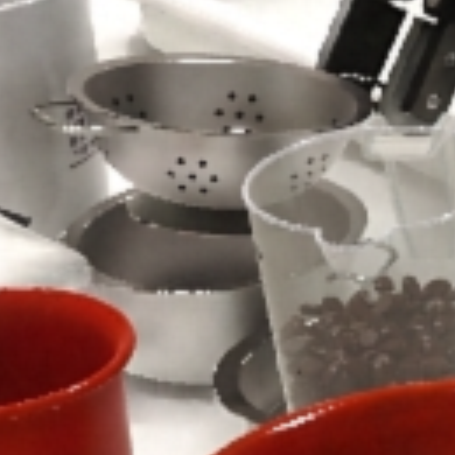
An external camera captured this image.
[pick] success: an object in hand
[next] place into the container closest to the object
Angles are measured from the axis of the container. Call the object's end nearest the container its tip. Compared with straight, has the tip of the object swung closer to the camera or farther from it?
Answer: closer

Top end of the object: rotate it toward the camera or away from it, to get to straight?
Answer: Toward

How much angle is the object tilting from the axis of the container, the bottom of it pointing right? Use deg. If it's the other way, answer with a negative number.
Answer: -9

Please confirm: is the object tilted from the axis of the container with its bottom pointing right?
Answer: No

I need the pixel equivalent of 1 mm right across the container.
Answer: 3.1

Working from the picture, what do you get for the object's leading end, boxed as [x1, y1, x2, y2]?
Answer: [126, 189, 297, 237]

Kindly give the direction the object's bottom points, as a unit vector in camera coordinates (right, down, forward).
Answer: [-0.05, 0.95, 0.31]

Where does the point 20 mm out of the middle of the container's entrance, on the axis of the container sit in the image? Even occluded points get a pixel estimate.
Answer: (208, 173)

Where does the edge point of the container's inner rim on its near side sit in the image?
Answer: (220, 284)

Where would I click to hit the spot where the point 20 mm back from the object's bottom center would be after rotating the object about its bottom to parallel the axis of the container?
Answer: (205, 156)

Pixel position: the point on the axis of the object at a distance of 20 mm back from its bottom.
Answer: (215, 154)

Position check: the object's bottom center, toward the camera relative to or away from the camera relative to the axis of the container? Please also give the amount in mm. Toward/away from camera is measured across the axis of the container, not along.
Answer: Unclear from this view: probably between 7.0 mm toward and 6.0 mm away. A closer look or another angle would help.

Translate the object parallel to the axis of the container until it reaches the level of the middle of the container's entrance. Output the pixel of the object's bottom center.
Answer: (213, 228)

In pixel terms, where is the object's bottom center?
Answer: (211, 213)
